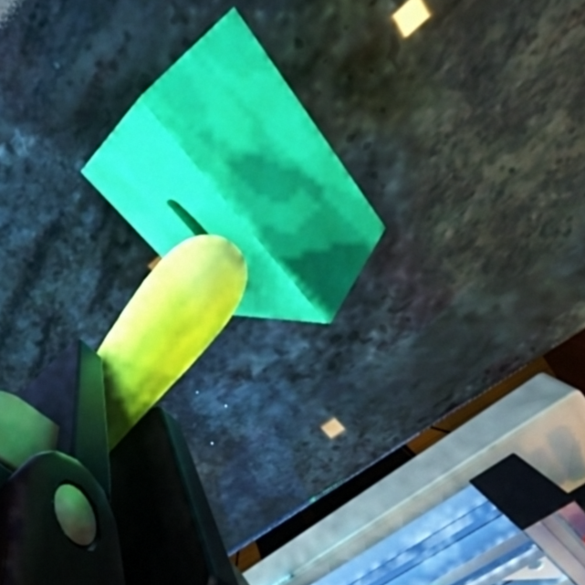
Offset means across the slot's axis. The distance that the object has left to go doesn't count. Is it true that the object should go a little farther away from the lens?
Yes
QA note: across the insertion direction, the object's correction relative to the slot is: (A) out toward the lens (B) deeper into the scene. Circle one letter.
B
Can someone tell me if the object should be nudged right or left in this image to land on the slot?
It should be nudged left.
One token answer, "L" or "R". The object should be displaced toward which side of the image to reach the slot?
L
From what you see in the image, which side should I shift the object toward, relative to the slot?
The left
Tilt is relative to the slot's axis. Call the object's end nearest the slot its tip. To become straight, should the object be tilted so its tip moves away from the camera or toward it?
It should be tilted so its tip moves away from the camera.
